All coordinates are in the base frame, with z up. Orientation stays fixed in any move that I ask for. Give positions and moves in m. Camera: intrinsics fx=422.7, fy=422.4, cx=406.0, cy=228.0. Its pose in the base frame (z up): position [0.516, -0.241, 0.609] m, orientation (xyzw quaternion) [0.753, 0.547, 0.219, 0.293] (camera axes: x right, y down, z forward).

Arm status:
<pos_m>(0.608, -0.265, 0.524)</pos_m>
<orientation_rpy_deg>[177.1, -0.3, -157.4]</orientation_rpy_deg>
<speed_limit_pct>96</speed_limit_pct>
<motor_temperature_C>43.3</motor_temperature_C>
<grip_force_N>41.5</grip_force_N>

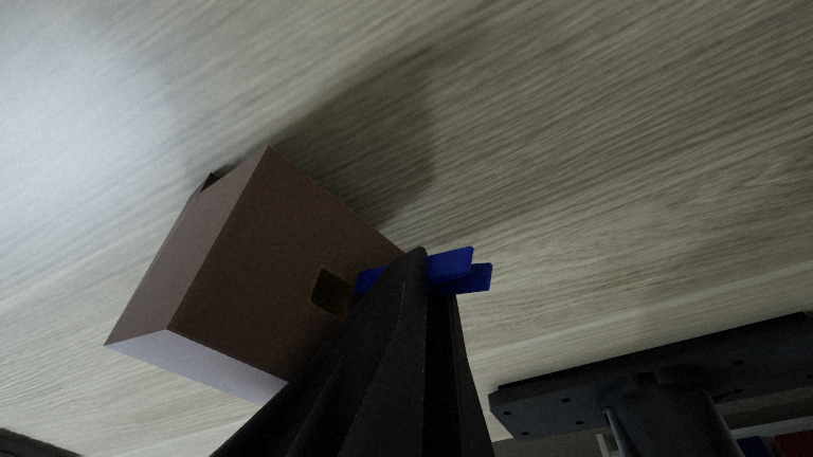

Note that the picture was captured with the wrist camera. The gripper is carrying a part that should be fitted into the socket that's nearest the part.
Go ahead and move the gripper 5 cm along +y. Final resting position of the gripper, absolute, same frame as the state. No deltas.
(0.608, -0.215, 0.524)
